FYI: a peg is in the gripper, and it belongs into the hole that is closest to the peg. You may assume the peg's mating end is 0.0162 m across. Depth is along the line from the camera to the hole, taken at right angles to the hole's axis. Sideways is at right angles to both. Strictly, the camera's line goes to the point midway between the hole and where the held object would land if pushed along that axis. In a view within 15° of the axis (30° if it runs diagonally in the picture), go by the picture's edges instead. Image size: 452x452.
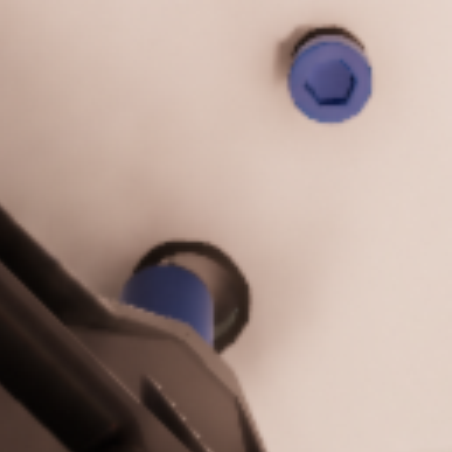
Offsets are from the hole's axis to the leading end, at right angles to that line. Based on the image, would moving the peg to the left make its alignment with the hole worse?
Yes
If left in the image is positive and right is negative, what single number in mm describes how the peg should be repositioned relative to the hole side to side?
-3.5 mm
